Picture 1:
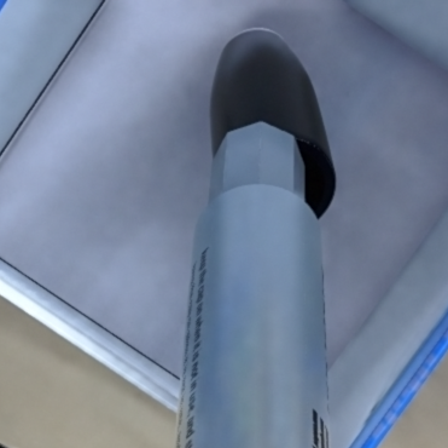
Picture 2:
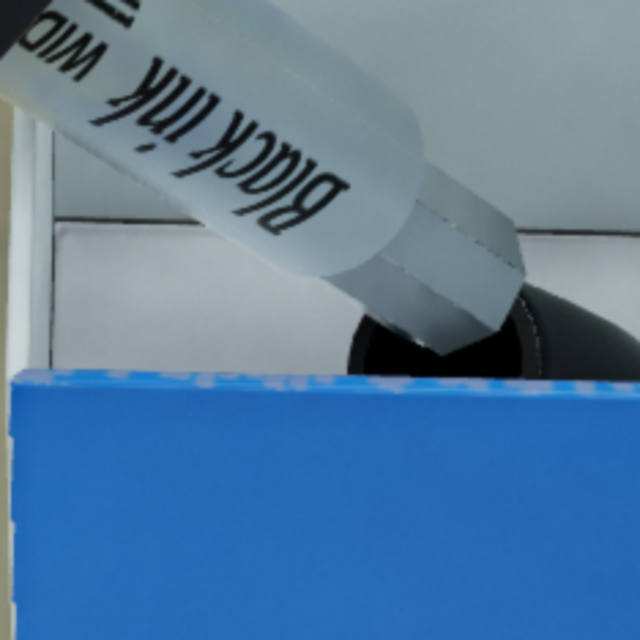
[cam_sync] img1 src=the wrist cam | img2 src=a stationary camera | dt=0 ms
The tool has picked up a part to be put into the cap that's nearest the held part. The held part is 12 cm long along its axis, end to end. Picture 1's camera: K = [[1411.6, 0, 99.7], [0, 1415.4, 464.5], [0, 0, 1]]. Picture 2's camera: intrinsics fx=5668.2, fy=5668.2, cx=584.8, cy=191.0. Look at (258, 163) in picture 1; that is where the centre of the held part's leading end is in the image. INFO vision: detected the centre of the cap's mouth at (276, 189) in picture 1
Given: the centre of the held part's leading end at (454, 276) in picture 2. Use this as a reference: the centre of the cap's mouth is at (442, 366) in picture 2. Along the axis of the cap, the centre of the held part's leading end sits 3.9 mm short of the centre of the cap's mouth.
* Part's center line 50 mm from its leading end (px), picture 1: (252, 320)
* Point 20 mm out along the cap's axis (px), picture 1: (286, 252)
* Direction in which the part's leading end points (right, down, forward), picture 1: [0.10, -0.64, 0.76]
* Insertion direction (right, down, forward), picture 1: [0.00, -0.69, 0.72]
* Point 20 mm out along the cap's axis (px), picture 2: (350, 332)
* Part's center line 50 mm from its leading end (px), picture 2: (210, 115)
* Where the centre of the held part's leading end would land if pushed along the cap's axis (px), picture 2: (471, 283)
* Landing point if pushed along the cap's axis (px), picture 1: (256, 152)
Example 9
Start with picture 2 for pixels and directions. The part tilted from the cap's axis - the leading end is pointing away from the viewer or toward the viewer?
Toward
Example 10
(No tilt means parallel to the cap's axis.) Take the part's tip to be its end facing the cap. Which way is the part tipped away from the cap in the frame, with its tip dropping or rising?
dropping
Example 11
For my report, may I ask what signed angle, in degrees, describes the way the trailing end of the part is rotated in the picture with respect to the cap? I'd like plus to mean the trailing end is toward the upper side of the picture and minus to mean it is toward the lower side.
+6°
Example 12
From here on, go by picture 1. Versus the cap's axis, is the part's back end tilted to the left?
Yes
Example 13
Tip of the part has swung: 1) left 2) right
2
